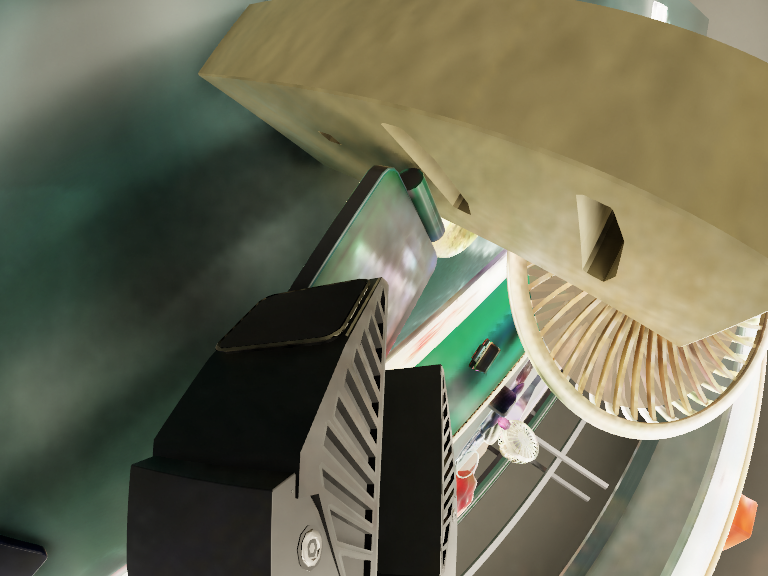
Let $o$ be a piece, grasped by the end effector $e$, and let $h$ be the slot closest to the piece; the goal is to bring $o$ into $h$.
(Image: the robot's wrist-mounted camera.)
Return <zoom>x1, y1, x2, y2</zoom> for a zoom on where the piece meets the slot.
<zoom>300, 50, 540, 290</zoom>
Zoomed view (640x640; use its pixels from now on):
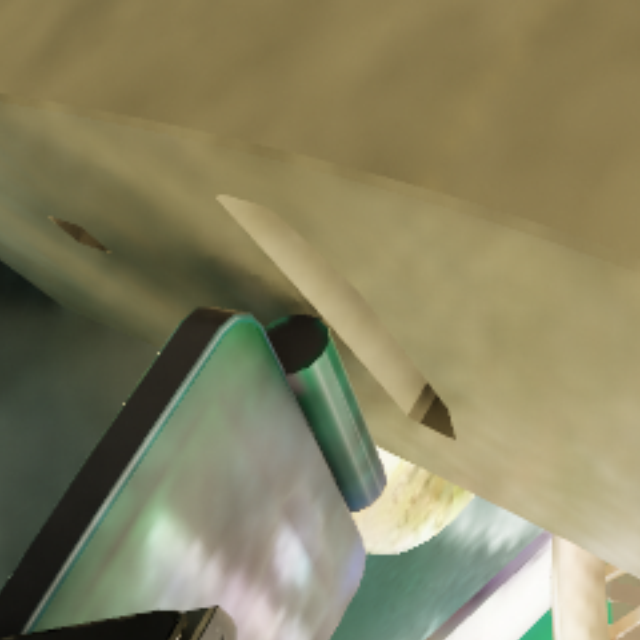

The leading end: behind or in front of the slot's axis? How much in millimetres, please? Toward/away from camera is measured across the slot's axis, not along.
Behind, 12.7 mm

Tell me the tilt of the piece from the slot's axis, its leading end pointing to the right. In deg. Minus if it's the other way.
-0.2

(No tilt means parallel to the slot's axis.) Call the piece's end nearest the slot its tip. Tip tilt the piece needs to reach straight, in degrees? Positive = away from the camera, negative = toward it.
-18.5°

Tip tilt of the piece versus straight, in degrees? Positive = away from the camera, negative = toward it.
+18.5°
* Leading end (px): (341, 391)
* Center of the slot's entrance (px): (367, 339)
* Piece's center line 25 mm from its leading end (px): (237, 567)
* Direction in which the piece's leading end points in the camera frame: [0.49, -0.84, 0.25]
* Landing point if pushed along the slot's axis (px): (357, 364)
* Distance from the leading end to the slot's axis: 12.7 mm
